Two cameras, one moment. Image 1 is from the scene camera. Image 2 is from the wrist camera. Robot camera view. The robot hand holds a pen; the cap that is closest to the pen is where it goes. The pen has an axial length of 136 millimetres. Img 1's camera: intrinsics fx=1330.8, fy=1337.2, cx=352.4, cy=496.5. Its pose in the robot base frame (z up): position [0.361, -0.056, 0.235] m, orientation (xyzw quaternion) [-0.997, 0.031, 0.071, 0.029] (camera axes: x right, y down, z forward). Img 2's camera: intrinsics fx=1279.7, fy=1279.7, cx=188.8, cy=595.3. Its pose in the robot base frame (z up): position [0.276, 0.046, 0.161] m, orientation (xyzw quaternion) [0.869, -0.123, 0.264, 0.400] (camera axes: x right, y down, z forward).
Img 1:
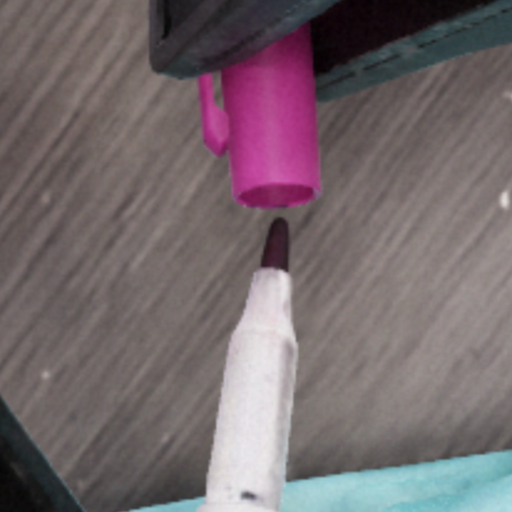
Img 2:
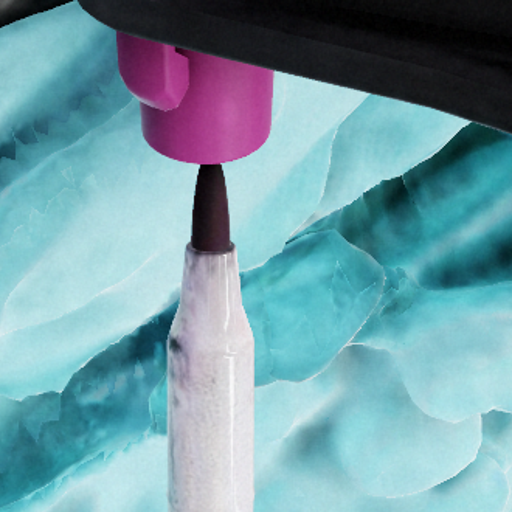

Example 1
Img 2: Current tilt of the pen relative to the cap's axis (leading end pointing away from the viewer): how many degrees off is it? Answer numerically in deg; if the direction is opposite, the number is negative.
16
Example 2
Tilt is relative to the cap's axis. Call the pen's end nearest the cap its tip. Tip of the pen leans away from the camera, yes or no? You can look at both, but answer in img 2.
Yes
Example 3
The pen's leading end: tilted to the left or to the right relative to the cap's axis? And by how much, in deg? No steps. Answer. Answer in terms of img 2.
0 degrees
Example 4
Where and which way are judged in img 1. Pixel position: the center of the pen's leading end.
(280, 218)
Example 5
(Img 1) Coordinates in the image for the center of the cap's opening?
(277, 196)
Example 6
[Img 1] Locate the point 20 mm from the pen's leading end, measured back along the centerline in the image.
(260, 375)
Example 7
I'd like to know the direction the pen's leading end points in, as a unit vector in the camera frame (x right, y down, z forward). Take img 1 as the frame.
[0.11, -0.96, 0.25]
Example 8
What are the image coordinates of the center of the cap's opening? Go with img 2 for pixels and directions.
(206, 130)
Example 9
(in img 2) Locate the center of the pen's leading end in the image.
(210, 159)
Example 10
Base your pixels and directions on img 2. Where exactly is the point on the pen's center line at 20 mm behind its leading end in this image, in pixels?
(210, 376)
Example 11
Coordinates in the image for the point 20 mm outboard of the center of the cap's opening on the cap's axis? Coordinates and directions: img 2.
(207, 322)
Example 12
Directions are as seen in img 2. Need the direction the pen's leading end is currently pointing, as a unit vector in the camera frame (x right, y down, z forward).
[-0.01, -0.82, -0.57]
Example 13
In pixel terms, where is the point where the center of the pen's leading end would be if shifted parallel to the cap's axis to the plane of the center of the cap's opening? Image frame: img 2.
(210, 130)
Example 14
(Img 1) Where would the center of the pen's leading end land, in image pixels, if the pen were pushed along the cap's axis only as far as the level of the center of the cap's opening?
(279, 195)
